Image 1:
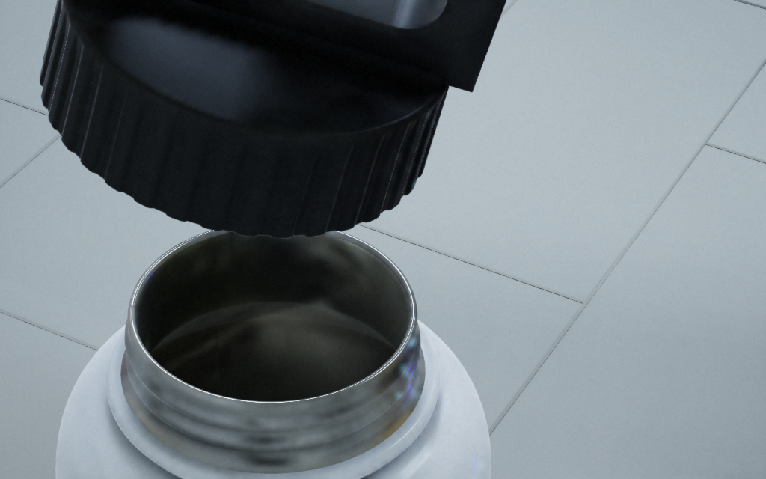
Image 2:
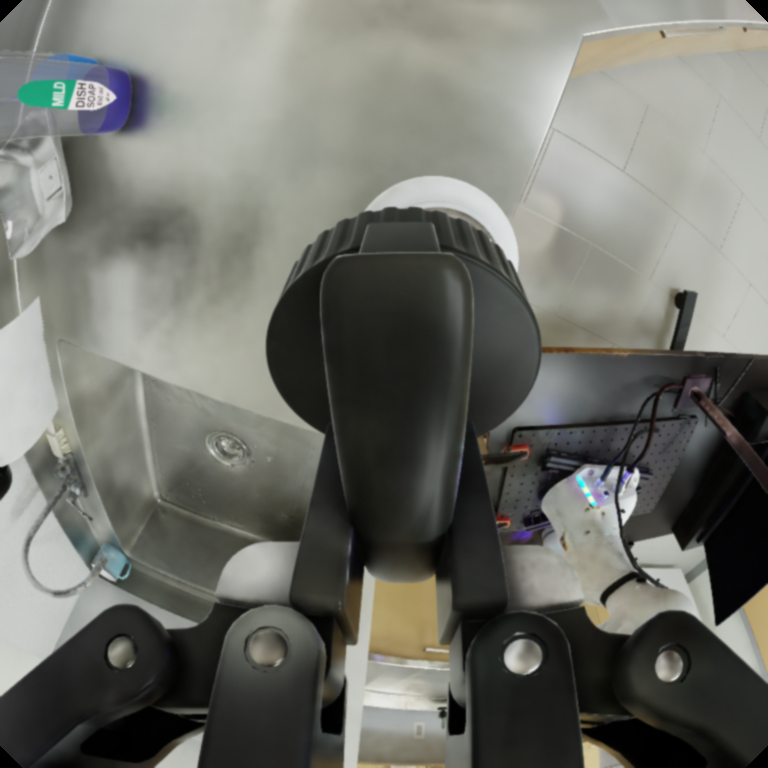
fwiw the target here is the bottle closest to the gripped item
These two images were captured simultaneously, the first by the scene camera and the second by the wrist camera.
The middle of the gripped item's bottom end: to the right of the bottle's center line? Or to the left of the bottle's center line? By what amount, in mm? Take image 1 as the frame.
6.3 mm left
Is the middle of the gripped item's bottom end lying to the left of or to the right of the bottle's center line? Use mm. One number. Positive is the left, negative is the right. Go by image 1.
6.3
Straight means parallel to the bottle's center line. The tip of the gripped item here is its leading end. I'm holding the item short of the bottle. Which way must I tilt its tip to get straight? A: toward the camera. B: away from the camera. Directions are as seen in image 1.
A
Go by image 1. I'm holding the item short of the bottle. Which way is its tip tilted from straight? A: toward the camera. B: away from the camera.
B
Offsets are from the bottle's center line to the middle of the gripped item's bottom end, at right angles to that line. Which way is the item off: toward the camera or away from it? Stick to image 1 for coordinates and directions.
Toward the camera, 14.0 mm.
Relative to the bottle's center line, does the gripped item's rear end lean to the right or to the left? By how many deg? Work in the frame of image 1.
13° right
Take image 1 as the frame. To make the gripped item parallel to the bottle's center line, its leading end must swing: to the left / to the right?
right
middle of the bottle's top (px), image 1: (273, 307)
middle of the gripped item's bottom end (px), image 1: (235, 109)
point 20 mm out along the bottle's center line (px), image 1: (272, 226)
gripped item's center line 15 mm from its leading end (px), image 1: (253, 40)
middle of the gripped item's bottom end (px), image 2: (403, 323)
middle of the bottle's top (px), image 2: (440, 280)
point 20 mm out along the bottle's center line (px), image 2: (444, 294)
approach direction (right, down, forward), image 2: [0.07, -0.53, 0.85]
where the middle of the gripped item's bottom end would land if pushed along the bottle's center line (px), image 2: (405, 272)
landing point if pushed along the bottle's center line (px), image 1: (241, 354)
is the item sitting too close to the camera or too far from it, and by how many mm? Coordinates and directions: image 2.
too close to the camera, 5.3 mm
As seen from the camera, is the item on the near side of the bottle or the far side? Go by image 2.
near
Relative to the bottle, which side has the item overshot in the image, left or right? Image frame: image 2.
Left
